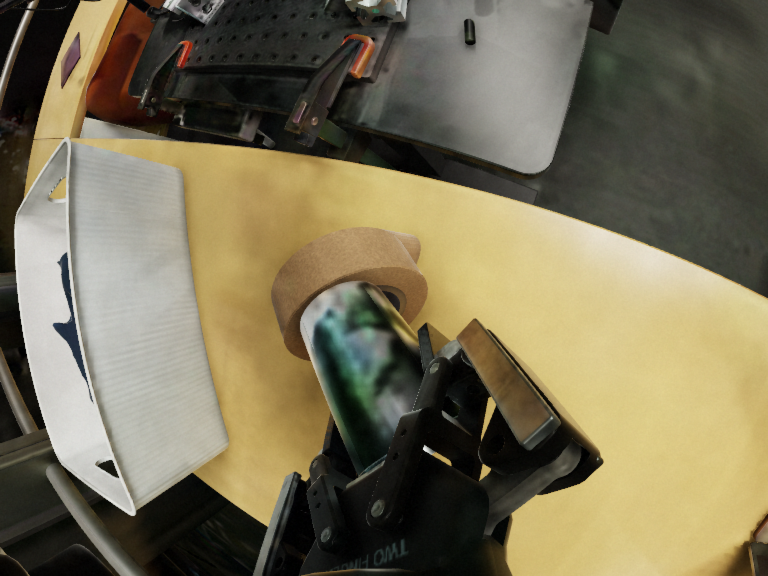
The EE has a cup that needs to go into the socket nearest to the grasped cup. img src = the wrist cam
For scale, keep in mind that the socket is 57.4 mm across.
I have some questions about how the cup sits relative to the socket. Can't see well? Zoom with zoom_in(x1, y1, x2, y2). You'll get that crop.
zoom_in(160, 190, 460, 490)
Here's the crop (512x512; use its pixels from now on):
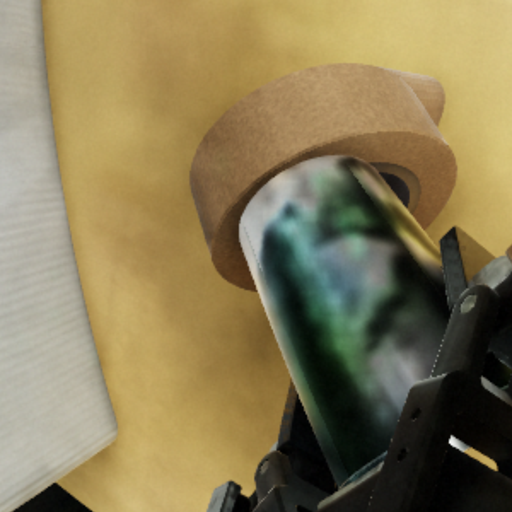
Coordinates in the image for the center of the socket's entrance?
[340, 223]
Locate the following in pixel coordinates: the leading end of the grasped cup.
[306, 203]
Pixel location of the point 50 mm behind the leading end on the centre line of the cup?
[375, 327]
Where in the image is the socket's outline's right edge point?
[409, 191]
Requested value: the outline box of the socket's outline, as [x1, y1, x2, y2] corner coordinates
[266, 171, 409, 267]
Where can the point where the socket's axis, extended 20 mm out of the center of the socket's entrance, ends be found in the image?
[360, 267]
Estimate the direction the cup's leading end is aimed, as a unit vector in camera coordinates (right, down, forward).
[-0.47, -0.70, 0.54]
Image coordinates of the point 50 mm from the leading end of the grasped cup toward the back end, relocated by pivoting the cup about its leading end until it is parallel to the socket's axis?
[365, 333]
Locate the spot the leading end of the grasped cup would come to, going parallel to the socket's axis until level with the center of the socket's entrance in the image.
[305, 199]
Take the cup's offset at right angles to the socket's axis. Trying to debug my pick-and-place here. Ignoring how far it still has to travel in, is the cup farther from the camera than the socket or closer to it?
Closer
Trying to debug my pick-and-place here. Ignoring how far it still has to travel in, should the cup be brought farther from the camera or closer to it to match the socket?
Farther
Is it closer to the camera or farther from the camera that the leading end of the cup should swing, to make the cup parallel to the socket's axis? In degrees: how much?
closer, 1 degree
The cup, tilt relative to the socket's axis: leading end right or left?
left
